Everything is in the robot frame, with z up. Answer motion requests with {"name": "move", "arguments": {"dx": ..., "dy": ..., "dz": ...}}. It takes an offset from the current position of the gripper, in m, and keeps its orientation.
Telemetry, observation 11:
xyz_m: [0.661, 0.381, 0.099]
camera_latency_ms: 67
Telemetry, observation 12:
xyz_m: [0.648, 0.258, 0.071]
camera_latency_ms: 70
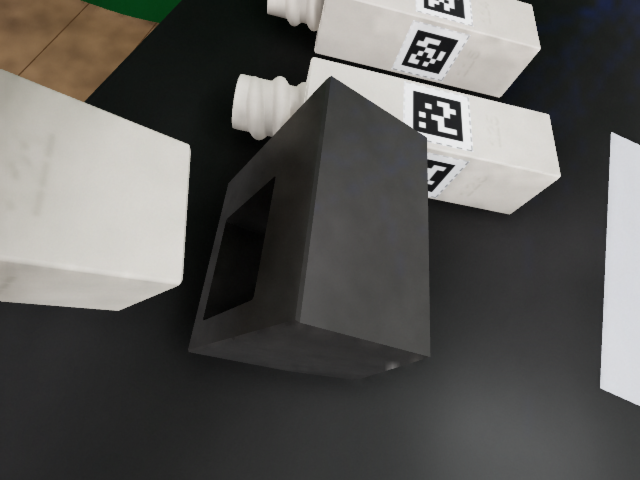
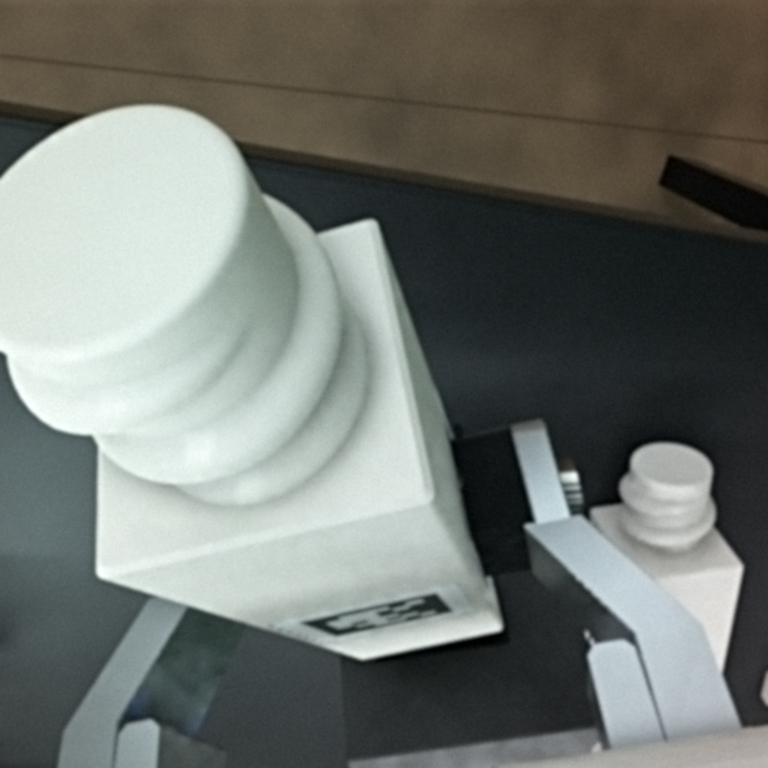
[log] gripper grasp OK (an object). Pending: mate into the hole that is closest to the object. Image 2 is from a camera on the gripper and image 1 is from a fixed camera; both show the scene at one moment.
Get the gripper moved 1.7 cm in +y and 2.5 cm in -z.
{"name": "move", "arguments": {"dx": 0.000, "dy": 0.017, "dz": -0.025}}
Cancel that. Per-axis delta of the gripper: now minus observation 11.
[-0.013, -0.123, -0.028]
